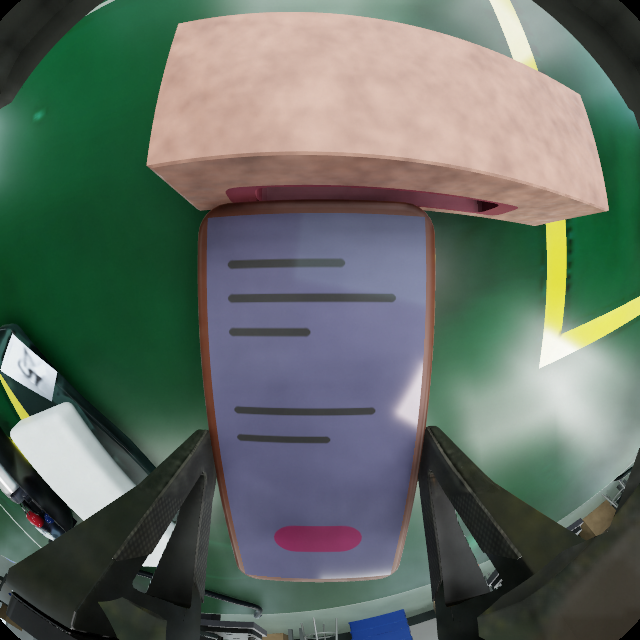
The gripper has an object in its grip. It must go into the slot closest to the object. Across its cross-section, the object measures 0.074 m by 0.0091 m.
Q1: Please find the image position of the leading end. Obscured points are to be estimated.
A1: [316, 201]
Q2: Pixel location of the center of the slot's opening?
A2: [387, 196]
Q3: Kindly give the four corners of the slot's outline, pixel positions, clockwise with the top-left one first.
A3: [253, 188], [502, 204], [480, 213], [258, 202]
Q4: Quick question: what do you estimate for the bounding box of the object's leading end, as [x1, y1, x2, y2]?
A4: [214, 197, 419, 207]
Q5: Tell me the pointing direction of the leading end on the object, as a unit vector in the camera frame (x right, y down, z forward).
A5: [0.00, -0.99, -0.11]
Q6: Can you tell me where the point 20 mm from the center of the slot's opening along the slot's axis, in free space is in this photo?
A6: [390, 261]
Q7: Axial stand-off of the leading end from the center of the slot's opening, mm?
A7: 0.6 mm
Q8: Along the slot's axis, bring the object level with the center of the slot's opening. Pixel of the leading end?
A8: [316, 199]
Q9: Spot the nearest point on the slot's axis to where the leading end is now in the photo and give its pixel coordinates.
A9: [387, 198]
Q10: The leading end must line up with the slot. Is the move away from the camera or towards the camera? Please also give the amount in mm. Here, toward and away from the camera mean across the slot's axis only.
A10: towards, 0.6 mm
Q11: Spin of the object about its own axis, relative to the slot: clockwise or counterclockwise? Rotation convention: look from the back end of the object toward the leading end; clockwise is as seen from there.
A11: counterclockwise
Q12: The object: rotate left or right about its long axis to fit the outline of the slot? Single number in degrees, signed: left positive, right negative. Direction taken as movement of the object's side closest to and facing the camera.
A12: -6
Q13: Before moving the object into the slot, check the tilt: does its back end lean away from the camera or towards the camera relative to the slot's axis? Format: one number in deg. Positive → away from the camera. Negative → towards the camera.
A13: 0
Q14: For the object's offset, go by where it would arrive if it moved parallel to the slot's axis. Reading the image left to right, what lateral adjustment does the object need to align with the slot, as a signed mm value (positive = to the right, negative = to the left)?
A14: +21.9 mm
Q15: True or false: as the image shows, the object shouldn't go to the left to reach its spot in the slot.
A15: True
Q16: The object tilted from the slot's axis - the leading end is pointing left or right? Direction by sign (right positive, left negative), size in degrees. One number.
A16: 1
